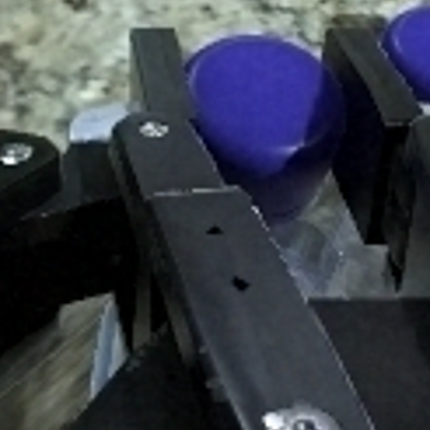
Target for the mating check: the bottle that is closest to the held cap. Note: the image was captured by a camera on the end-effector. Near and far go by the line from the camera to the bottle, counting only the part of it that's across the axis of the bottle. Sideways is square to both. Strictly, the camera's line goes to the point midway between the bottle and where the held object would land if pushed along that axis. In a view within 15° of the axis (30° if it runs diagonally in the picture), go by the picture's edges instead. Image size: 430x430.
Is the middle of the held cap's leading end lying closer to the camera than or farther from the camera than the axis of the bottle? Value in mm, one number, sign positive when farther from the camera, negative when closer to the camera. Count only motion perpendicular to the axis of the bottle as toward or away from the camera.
9.2
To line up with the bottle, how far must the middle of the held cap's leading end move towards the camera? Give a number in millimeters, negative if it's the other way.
9.2
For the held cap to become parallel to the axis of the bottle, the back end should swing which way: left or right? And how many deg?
left, 1°
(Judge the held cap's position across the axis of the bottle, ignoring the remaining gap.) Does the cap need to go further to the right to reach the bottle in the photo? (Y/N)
Y
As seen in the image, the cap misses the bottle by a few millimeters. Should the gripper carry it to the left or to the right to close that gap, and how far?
To the right, 12.6 mm
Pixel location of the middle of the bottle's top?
(286, 260)
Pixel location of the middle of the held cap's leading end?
(242, 161)
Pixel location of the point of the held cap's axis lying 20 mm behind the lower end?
(262, 91)
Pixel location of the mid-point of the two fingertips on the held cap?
(243, 83)
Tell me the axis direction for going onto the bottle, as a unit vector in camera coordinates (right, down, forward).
[-0.05, 0.68, 0.73]
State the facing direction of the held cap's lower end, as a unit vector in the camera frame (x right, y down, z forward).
[-0.05, 0.64, 0.77]
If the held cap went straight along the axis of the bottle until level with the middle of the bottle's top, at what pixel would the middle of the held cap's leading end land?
(232, 200)
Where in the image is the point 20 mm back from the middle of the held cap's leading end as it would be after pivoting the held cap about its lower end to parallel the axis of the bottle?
(262, 85)
